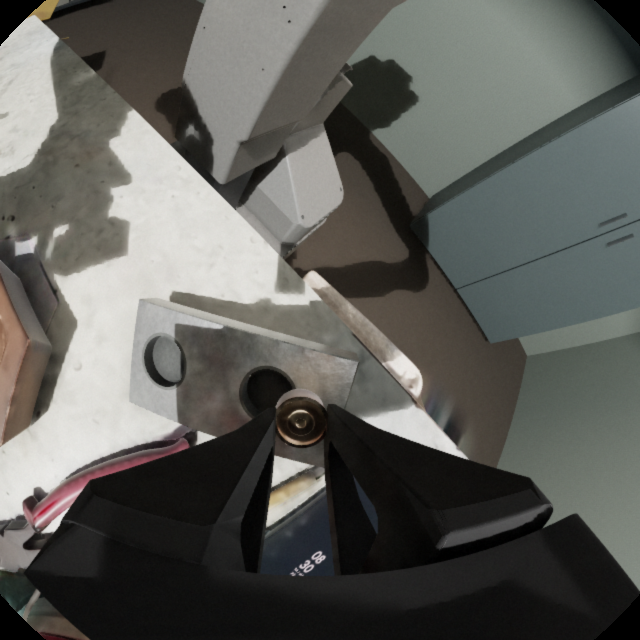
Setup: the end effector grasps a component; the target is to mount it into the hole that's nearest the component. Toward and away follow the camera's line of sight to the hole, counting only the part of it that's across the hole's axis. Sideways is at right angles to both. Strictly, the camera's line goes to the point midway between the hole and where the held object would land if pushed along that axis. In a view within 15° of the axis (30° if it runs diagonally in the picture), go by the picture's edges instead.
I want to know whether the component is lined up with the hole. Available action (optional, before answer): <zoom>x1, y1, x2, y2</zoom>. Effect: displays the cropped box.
<zoom>210, 310, 390, 490</zoom>
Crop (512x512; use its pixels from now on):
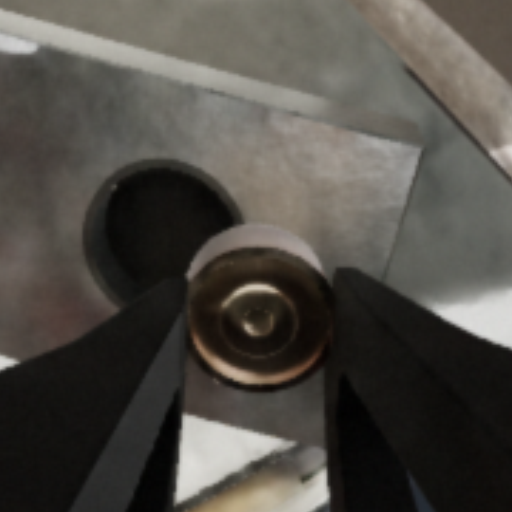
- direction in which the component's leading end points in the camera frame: [-0.06, -0.08, 1.00]
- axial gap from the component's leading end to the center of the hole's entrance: 15 mm
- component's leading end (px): x=256, y=293
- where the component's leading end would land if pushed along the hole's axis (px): x=265, y=251
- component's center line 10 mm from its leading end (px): x=256, y=324
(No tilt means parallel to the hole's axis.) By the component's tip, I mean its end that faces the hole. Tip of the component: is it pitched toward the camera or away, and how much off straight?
Away, 3°
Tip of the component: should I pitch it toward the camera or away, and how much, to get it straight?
Toward, 3°
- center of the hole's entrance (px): x=164, y=246
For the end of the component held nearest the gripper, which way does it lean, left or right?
right
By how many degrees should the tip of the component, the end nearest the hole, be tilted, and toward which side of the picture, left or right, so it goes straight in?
4° to the right
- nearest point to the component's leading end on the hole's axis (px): x=141, y=285
